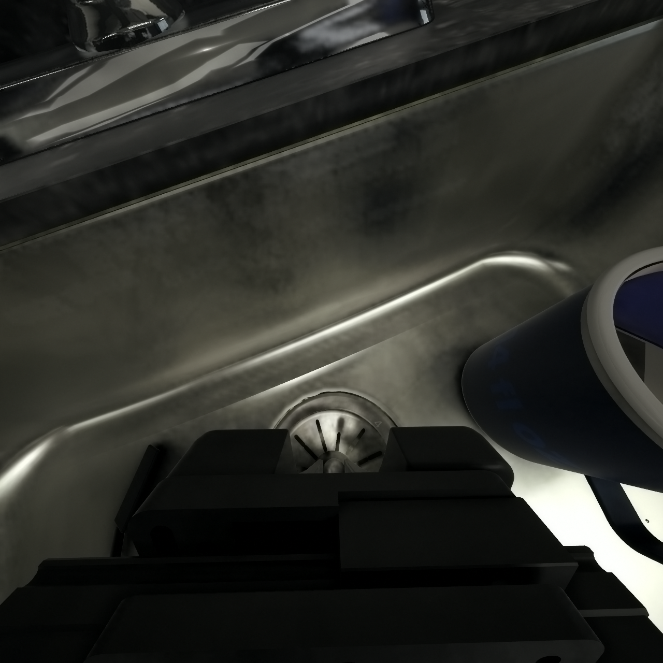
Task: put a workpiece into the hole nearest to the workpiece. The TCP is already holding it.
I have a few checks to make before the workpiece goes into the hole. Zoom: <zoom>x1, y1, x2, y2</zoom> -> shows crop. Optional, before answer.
<zoom>160, 323, 500, 663</zoom>
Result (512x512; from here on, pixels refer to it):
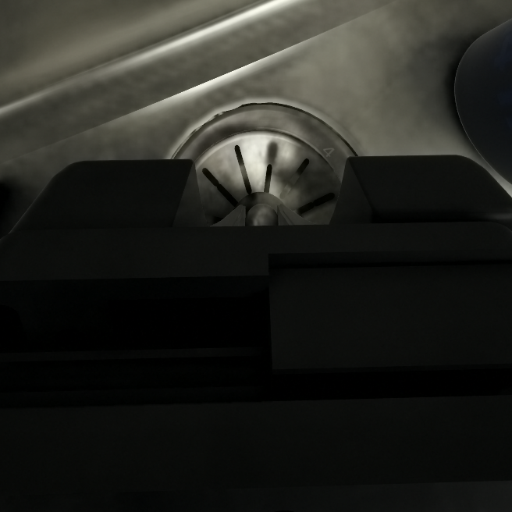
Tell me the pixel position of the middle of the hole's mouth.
[262, 225]
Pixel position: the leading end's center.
[260, 228]
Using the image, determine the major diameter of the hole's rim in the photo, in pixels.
302 px
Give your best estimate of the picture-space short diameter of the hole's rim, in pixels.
247 px
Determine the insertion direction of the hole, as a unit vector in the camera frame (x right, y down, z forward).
[0.12, 0.41, 0.90]
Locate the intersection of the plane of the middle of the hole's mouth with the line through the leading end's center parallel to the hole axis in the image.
[261, 226]
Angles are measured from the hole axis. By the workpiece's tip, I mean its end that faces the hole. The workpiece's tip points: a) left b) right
a
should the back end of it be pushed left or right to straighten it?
left
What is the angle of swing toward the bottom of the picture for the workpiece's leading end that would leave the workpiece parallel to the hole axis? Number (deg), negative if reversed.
-13
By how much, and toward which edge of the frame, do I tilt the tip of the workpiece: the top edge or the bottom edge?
13° toward the top edge
